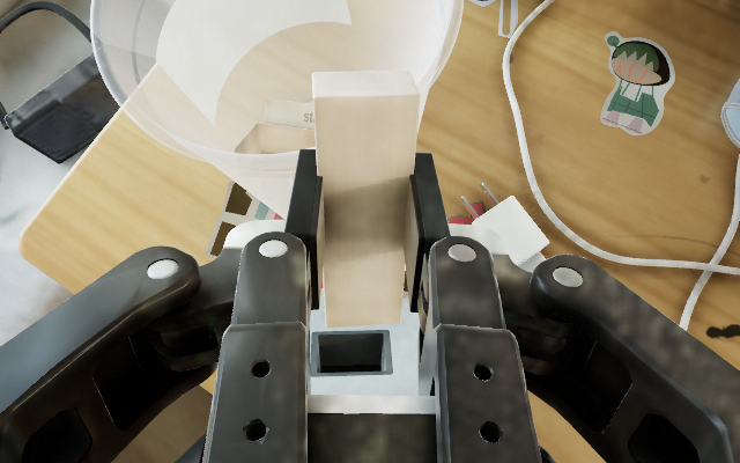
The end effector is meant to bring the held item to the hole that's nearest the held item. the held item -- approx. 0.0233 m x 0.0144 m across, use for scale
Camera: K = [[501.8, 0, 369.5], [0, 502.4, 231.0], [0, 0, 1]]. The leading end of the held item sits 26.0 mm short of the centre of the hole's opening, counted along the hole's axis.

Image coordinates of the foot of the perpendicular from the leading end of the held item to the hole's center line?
(351, 310)

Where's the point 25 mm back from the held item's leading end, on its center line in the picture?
(362, 250)

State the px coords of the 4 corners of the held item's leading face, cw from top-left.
(323, 295), (394, 290), (400, 323), (325, 329)

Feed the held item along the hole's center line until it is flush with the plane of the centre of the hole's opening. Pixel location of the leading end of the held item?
(360, 351)

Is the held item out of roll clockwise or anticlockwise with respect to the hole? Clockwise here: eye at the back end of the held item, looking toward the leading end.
Anticlockwise

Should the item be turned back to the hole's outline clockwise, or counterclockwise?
clockwise

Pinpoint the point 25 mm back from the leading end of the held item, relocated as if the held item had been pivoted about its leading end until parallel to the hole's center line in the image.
(362, 258)

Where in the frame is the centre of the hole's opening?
(351, 352)

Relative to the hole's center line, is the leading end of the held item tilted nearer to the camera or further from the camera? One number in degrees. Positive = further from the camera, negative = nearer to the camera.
-7

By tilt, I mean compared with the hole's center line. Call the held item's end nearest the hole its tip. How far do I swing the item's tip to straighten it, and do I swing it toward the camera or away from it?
7°, away from the camera

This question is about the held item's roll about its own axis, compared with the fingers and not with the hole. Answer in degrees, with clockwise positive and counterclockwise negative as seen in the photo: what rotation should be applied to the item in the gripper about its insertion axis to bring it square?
+5°

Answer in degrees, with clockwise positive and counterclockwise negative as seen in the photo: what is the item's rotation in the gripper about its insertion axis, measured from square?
-5°

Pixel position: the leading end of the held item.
(361, 309)

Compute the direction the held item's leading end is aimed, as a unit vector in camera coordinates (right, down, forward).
[-0.02, 0.77, 0.63]

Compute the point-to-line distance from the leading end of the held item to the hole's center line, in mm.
3.3
